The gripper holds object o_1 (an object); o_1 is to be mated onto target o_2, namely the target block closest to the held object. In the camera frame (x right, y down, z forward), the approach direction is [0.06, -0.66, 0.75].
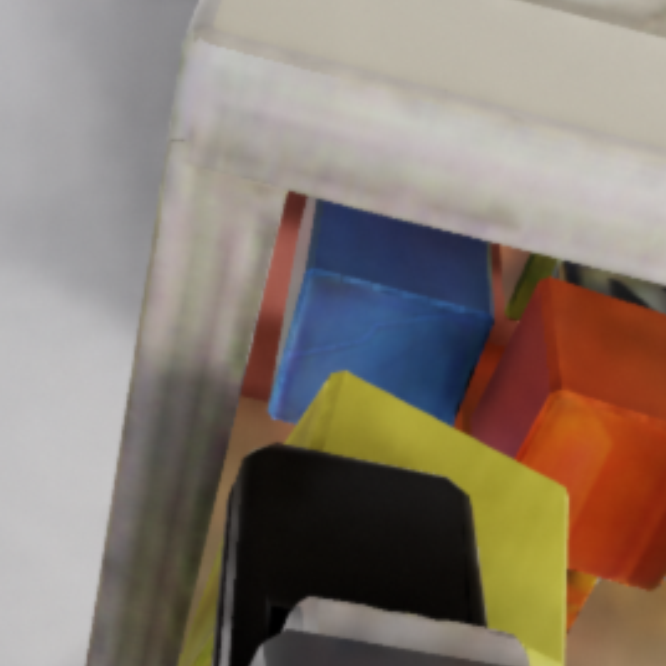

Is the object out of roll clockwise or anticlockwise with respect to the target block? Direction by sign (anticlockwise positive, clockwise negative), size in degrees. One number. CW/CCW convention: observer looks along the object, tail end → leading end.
-13
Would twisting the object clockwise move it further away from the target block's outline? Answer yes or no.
Yes
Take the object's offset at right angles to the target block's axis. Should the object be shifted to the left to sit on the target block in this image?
Yes
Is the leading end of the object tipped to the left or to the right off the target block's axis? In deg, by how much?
5 degrees right
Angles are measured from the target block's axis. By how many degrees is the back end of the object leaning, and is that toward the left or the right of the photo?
5°, toward the left.
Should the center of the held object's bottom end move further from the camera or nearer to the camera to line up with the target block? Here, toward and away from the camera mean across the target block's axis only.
further
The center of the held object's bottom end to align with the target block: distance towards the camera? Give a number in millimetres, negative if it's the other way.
-16
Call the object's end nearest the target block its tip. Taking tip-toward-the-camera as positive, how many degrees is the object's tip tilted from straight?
-2 degrees
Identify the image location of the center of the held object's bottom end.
[390, 512]
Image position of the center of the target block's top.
[376, 371]
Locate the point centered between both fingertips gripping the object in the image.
[312, 600]
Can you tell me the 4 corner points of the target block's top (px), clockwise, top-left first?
[306, 267], [500, 318], [439, 463], [262, 420]
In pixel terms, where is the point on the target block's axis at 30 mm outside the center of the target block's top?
[367, 501]
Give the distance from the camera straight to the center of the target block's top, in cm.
19.5 cm
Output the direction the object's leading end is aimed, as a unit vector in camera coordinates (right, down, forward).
[0.15, -0.62, 0.77]
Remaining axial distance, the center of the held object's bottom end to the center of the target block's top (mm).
50 mm
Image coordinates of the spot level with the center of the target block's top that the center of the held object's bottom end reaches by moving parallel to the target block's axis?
[401, 281]
